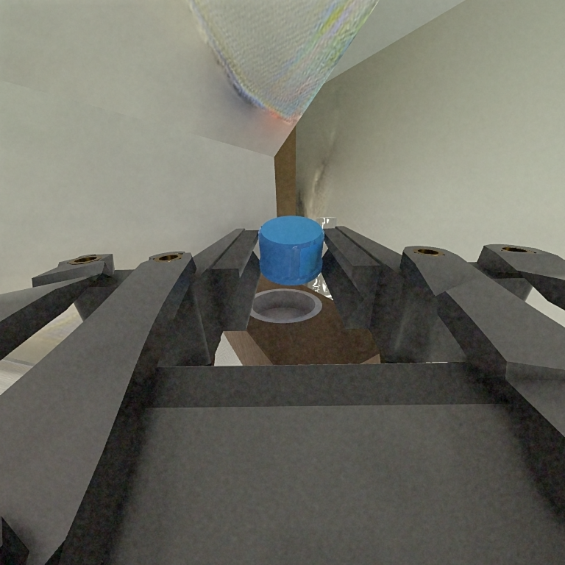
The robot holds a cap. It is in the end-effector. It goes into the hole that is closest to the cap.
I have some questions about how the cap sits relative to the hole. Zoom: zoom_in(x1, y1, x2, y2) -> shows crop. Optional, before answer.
zoom_in(220, 200, 390, 370)
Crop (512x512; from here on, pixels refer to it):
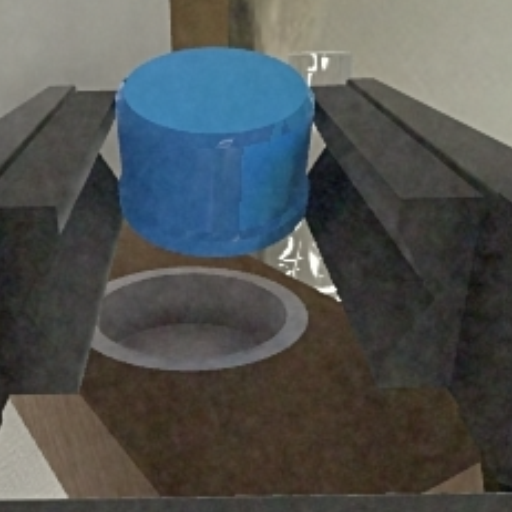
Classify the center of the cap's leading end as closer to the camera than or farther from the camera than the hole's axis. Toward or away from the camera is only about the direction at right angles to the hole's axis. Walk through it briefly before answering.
Leading end at x=213, y=194, hole at x=190, y=309
Gap along the axis ≈ 24.3 mm
Pushed straight in, it lands at x=212, y=319
Its miss has a component of 9.5 px closer to the camera
Scale that way ≈ 2.31 px/mm
Offset = 9.5 / 2.31 = 4.1 mm
Answer: Closer
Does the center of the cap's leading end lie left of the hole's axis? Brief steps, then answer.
Leading end at x=213, y=194, hole at x=190, y=309
Gap along the axis ≈ 24.3 mm
Pushed straight in, it lands at x=212, y=319
Its miss has a component of 22.1 px right
Scale that way ≈ 5.21 px/mm
Offset = 22.1 / 5.21 = 4.2 mm
Answer: No
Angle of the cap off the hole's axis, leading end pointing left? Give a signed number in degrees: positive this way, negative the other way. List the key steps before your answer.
Leading end at x=213, y=194
20 mm back along its center line: x=214, y=90
If it were straight, that would be at x=213, y=77
The difference has a component of 0.2 px left
At about 6.26 px/mm, that's 0.2 / 6.26 = 0.0 mm
Its tail end leans asin(0.0 / 20) = 0° that way
Answer: 0
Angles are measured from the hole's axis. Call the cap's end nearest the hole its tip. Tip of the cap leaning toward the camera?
No
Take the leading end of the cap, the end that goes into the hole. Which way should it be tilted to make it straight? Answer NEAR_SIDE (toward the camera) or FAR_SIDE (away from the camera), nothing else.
NEAR_SIDE
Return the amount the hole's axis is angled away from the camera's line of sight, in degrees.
64
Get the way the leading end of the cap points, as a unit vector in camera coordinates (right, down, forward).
[0.02, 0.75, 0.66]
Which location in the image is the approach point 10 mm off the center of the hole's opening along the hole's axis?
x=190, y=262
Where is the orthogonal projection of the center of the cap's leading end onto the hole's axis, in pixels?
x=189, y=189
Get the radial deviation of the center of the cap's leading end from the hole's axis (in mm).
5.9
